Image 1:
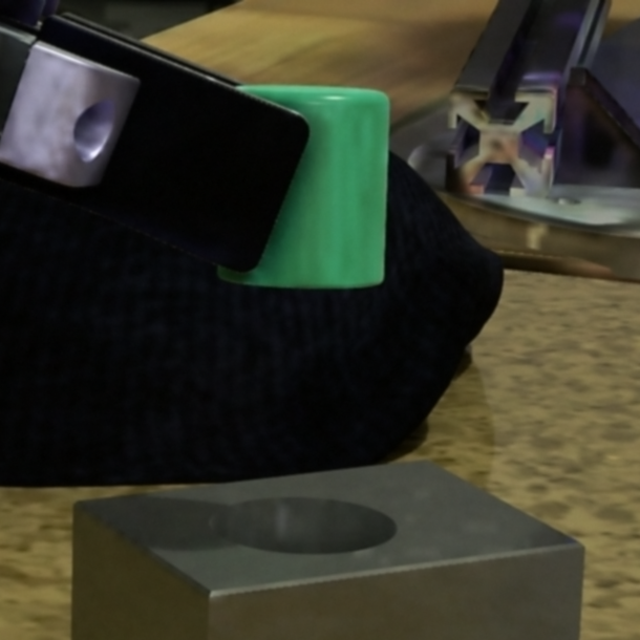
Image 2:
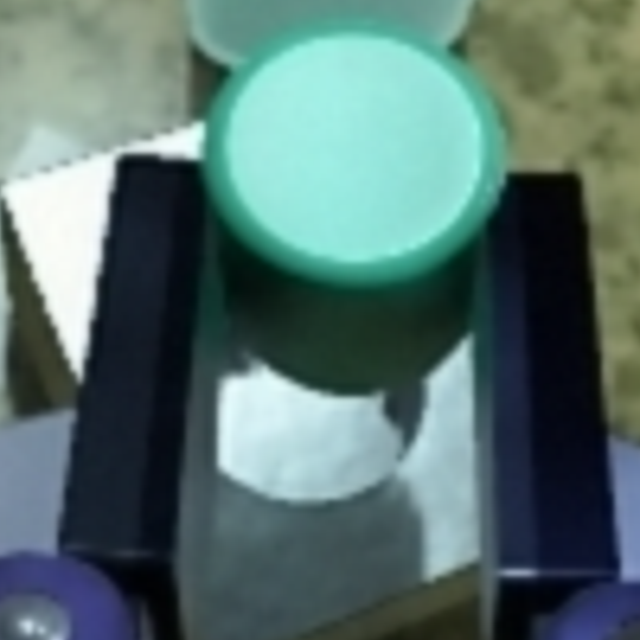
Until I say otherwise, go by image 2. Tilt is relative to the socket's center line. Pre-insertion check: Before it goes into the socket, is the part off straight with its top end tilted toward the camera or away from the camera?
Its top end is tilted 2° toward the camera.

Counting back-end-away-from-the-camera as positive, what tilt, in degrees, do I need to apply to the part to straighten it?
2 degrees

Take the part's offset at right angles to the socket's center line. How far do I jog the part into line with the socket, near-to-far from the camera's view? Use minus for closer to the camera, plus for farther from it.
+1.5 mm

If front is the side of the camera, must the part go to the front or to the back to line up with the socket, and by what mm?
To the back, 1.5 mm.

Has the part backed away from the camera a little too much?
No

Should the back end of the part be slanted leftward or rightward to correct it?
It should be slanted rightward.

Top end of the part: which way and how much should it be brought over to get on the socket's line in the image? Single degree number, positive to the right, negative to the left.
8°
